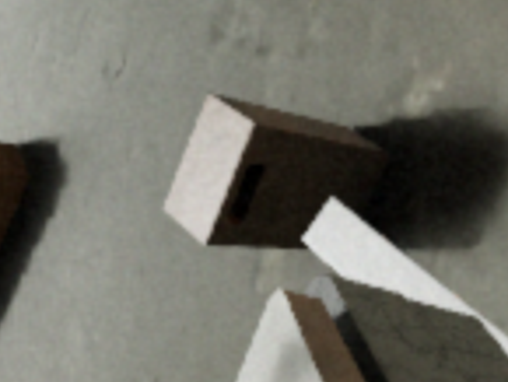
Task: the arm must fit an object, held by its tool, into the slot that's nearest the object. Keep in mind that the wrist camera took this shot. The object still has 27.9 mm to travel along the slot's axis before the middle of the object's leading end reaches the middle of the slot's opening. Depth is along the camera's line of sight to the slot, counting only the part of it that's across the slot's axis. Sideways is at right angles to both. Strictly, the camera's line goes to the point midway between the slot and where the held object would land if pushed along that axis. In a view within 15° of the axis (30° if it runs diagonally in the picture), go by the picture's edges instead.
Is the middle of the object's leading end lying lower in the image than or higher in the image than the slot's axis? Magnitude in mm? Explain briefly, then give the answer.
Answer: Leading end at (318, 218), slot at (245, 194)
Gap along the axis ≈ 27.9 mm
Pushed straight in, it lands at (255, 172)
Its miss has a component of 22.8 px toward the top of the picture
Scale that way ≈ 3.51 px/mm
Offset = 22.8 / 3.51 = 6.5 mm
Final answer: 6.5 mm higher

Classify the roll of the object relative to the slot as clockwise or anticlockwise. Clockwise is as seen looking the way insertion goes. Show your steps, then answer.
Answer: Across its leading end, its midline runs from (303, 240) to (334, 197)
Matched to the slot, that would run from (308, 242) to (329, 195)
So it's rolled about 15° clockwise
Final answer: Clockwise
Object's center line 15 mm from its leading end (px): (352, 247)
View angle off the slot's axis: 48°
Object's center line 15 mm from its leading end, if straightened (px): (357, 246)
